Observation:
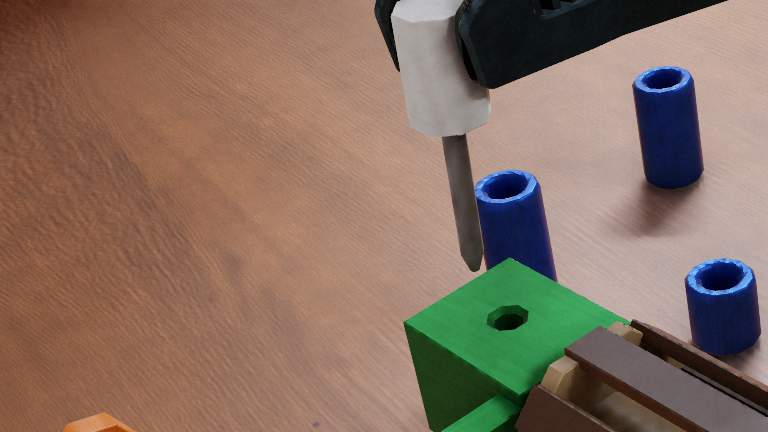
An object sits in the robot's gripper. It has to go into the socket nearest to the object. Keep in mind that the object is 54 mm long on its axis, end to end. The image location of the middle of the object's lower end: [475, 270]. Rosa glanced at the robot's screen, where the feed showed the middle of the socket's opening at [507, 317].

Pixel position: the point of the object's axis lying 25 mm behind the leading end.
[456, 153]
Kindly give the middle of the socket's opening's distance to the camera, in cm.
29.9 cm
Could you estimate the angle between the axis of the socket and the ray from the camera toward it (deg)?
54
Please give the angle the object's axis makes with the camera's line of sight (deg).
59
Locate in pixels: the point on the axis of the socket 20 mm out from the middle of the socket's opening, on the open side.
[490, 232]
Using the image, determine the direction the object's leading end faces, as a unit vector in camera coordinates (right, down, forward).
[0.16, 0.86, 0.48]
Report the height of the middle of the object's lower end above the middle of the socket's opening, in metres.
0.0132
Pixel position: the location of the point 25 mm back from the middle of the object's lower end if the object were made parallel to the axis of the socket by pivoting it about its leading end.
[451, 157]
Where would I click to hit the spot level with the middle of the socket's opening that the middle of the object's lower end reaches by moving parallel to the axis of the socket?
[487, 326]
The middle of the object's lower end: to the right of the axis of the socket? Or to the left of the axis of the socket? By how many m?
0.0042 m left
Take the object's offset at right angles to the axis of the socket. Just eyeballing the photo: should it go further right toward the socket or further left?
It should go further right.
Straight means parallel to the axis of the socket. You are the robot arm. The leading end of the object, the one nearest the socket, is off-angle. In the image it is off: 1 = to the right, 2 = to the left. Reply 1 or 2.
2
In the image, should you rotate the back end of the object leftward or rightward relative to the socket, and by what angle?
Leftward, 2°
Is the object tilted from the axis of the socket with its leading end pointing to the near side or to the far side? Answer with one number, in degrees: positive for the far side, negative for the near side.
-2
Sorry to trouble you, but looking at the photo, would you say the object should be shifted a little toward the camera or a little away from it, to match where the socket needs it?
away
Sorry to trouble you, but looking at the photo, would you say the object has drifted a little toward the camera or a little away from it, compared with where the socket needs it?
toward
